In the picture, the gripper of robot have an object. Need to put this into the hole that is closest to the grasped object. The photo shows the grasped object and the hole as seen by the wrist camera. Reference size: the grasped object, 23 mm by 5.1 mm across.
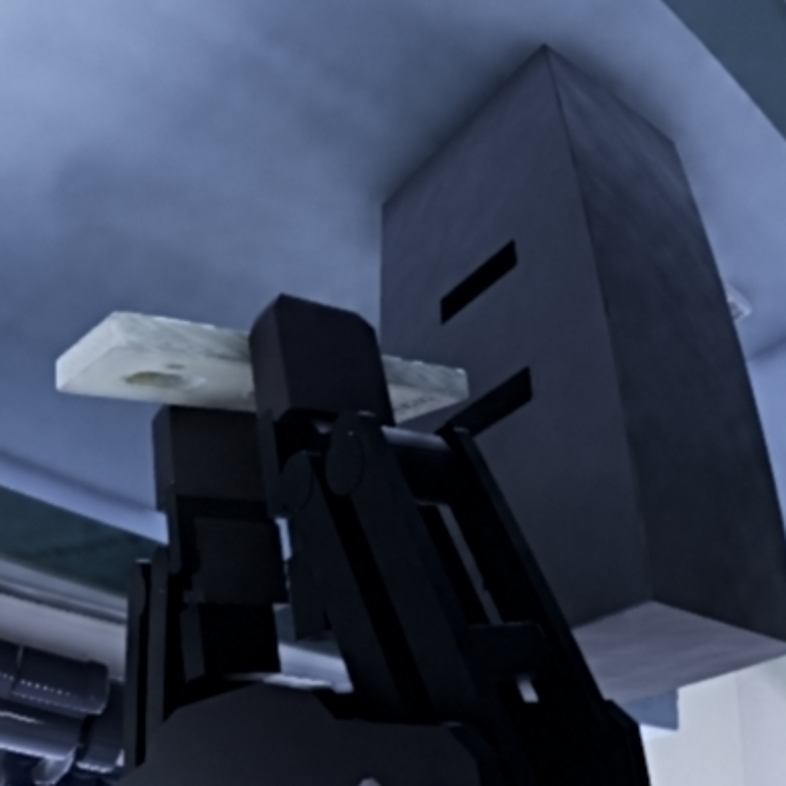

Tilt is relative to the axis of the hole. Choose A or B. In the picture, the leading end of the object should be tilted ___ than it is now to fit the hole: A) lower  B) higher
A

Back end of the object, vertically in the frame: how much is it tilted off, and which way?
11°, down

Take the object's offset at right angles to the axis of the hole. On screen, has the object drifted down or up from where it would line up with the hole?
Down

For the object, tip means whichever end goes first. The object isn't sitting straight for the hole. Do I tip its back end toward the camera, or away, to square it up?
Away

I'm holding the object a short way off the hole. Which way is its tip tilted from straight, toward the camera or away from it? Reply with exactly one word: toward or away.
away

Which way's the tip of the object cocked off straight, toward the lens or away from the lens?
Away

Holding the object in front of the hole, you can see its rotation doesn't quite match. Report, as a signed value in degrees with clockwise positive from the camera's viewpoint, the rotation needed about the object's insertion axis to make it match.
-11 degrees

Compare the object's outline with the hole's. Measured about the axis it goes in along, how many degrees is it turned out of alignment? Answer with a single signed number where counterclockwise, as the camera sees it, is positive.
-11 degrees

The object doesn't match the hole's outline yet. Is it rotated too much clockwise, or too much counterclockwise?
It's rotated too much clockwise.

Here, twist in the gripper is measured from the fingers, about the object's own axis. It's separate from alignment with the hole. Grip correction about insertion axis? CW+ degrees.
-11°

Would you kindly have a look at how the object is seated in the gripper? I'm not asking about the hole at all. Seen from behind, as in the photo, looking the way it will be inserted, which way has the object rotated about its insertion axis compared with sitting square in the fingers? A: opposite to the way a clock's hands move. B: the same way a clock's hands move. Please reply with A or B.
B
